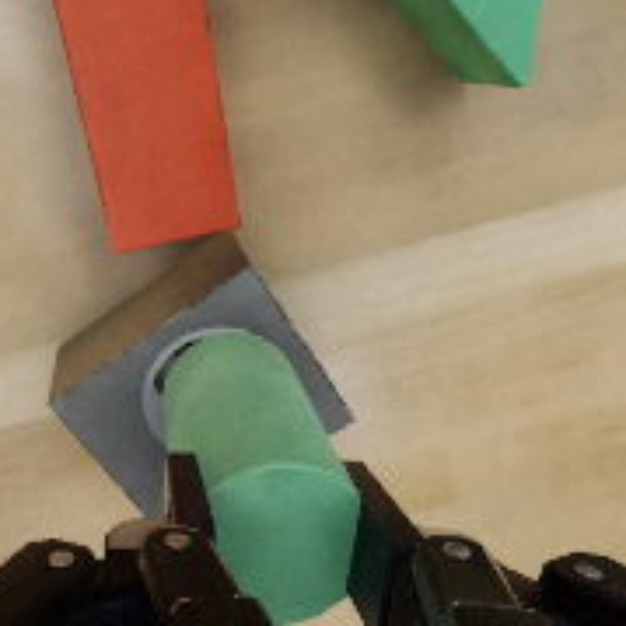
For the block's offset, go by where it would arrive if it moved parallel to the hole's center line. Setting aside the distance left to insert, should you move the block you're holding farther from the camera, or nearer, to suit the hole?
Farther

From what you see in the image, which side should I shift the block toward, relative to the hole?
The left

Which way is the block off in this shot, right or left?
It's off to the right.
